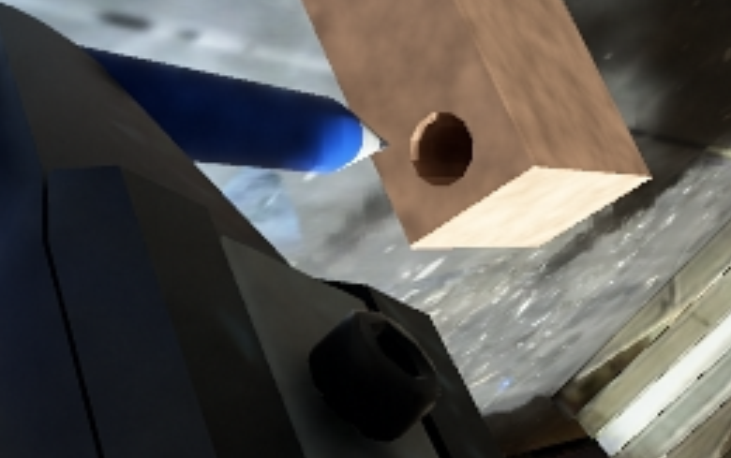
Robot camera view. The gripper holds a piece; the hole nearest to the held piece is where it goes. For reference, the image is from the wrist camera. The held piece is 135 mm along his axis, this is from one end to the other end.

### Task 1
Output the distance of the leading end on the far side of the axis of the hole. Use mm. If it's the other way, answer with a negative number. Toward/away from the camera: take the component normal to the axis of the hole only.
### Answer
0.1

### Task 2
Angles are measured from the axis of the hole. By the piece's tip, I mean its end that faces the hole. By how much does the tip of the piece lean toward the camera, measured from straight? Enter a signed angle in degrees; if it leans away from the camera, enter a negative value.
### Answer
-10.3°

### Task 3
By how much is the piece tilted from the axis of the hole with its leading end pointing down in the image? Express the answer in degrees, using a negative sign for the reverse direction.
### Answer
1.2

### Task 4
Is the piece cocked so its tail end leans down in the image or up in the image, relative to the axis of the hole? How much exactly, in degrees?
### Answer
1.2 degrees up
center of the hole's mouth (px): [441, 149]
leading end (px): [386, 144]
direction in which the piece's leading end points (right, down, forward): [0.36, 0.02, 0.93]
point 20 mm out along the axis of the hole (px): [334, 138]
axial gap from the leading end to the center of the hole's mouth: 10.6 mm
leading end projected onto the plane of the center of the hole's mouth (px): [440, 150]
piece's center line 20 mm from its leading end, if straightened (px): [264, 133]
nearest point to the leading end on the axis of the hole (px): [387, 143]
